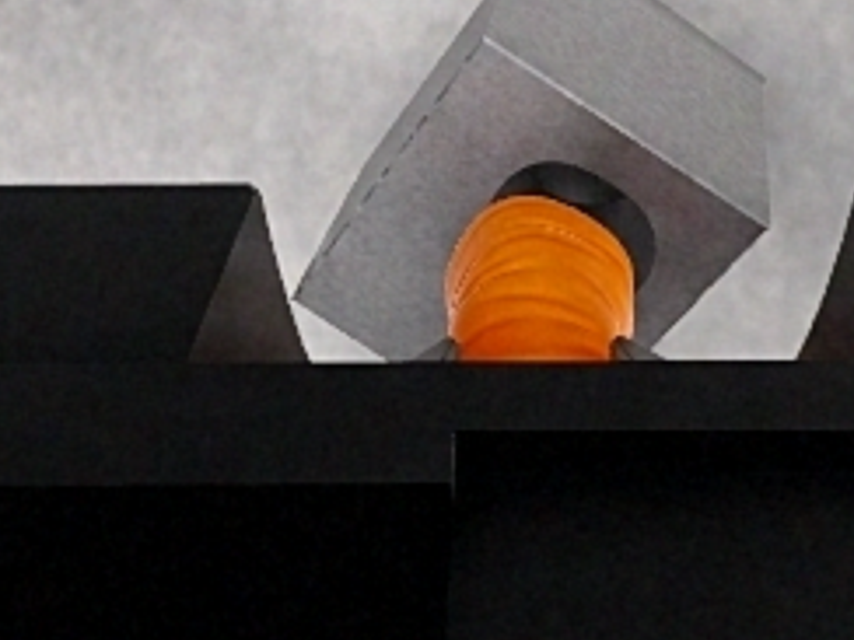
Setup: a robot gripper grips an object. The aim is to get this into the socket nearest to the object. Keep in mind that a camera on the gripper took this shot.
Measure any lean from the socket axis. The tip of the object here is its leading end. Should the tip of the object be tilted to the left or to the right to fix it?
The tip should be tilted to the right.
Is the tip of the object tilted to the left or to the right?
The tip is tilted to the left.
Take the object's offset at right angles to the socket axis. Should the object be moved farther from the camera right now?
Yes
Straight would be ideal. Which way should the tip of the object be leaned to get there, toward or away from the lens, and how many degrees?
Toward the lens, 8°
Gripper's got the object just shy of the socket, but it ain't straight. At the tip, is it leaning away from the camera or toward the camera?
Away
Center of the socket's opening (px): (562, 241)
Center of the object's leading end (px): (535, 277)
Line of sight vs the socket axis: 39°
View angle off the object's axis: 34°
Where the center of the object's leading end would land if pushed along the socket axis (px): (549, 221)
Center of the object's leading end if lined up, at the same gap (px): (550, 298)
